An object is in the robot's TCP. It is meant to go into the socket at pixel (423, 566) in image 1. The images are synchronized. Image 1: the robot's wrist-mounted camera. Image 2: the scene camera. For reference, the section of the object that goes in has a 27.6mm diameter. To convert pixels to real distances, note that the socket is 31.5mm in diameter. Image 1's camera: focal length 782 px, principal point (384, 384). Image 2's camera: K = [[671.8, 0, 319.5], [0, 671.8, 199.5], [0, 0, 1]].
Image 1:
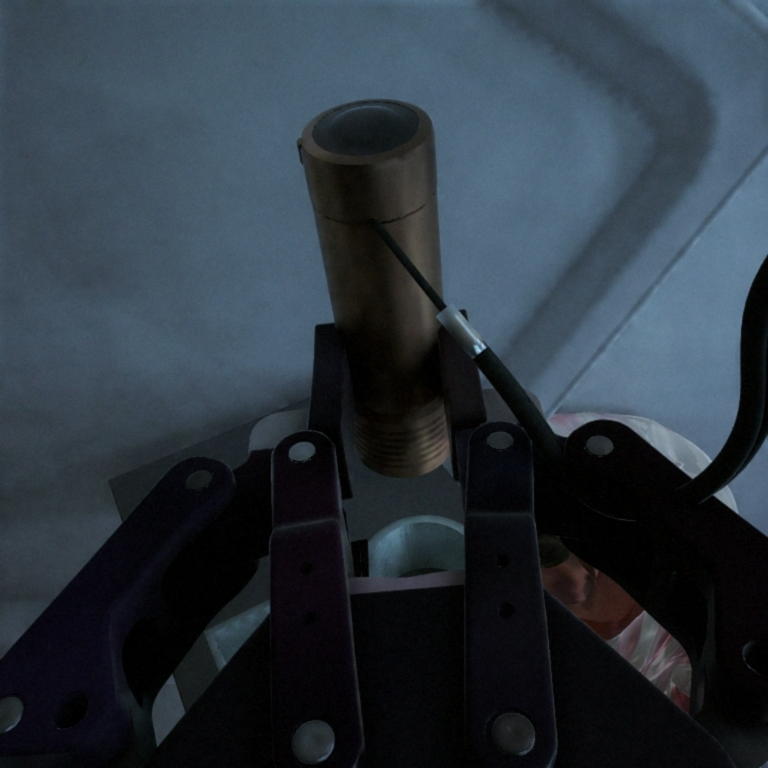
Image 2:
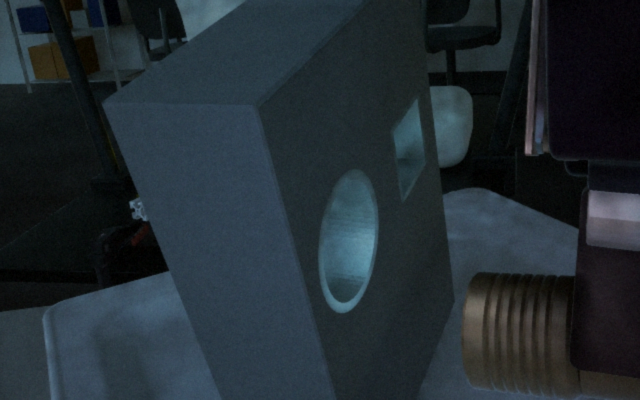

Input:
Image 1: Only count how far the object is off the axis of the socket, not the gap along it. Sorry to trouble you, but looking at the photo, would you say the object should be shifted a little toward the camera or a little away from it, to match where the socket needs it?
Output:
toward
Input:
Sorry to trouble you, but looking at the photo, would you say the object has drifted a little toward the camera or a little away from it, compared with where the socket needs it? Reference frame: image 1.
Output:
away
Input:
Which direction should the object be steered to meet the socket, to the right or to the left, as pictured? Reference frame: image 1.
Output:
It should be steered to the right.
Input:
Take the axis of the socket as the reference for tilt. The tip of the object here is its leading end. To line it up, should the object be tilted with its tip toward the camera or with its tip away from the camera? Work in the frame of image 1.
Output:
Tilt it 5° with its tip toward the camera.
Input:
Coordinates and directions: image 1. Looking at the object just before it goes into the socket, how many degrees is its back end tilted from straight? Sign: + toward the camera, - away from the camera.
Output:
+5°
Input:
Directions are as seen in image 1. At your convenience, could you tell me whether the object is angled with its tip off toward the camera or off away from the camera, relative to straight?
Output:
Away
